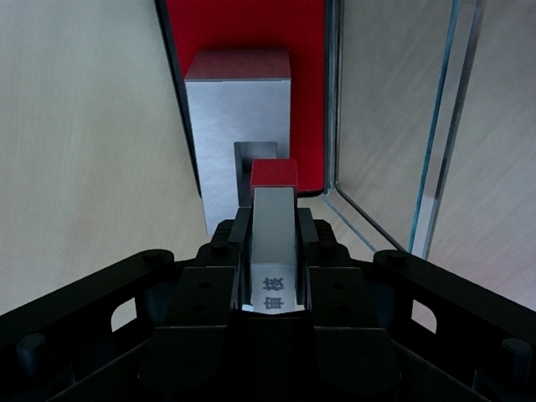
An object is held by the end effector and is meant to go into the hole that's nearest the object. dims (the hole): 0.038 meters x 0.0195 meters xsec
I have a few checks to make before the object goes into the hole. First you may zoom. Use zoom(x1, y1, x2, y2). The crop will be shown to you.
zoom(150, 40, 480, 370)
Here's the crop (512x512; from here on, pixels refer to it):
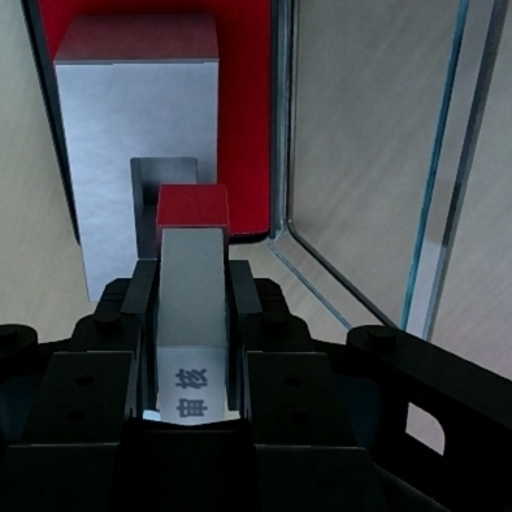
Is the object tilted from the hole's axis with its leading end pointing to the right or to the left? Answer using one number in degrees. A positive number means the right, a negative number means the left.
1
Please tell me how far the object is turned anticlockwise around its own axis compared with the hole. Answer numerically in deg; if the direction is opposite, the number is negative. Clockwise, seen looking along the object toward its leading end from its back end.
0
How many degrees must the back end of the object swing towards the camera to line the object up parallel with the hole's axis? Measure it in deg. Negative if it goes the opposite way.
-4
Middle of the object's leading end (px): (193, 239)
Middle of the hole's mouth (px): (165, 211)
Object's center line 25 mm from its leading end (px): (193, 292)
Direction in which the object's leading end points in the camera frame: [0.02, -0.55, 0.83]
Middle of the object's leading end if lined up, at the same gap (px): (164, 238)
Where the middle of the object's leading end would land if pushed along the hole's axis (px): (193, 212)
